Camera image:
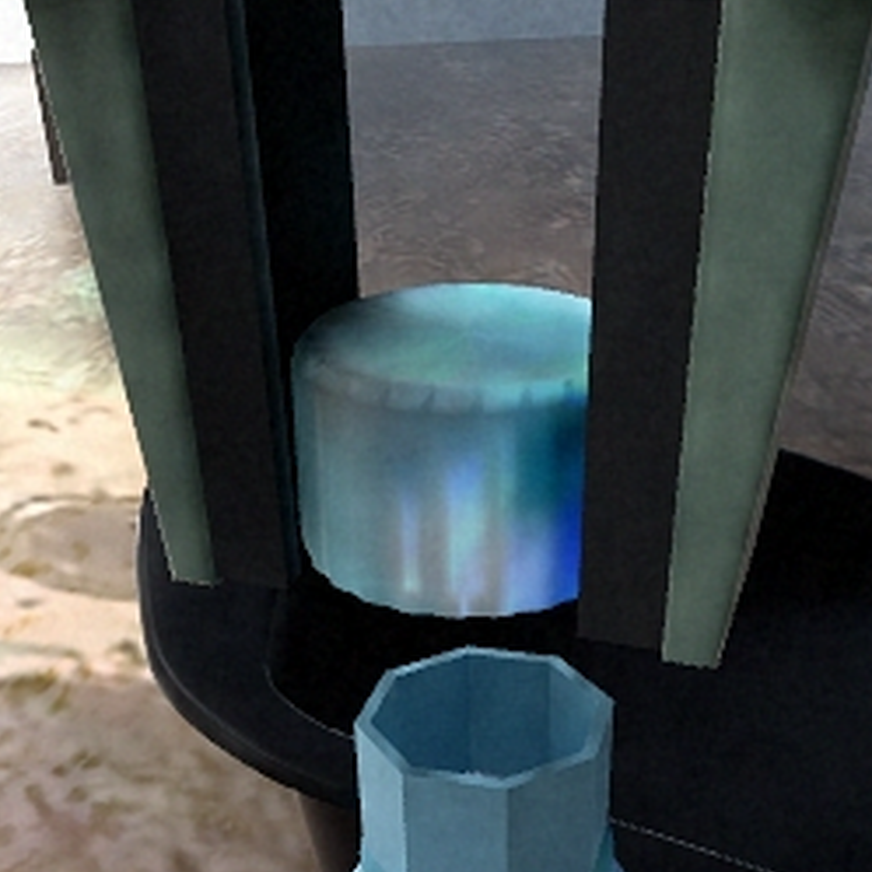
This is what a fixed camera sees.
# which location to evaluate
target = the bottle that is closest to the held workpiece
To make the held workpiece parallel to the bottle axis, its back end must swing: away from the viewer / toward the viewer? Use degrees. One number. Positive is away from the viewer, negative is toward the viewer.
+1

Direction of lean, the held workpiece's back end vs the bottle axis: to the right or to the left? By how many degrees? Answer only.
1° right

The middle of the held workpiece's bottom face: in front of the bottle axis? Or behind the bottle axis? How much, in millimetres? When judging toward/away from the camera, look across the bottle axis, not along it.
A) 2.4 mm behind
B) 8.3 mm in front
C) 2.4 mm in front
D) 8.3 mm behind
A

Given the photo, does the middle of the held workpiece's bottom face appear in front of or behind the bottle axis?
Behind
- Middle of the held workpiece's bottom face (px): [468, 535]
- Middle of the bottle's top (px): [485, 711]
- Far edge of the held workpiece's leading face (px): [468, 467]
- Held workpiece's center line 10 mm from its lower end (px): [469, 437]
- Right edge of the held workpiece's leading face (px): [635, 535]
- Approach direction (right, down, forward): [0.03, 0.83, 0.55]
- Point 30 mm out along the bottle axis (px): [483, 432]
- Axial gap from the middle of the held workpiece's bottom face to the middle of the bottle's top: 18.7 mm
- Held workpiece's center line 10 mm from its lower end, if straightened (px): [467, 436]
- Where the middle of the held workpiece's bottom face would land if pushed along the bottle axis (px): [471, 699]
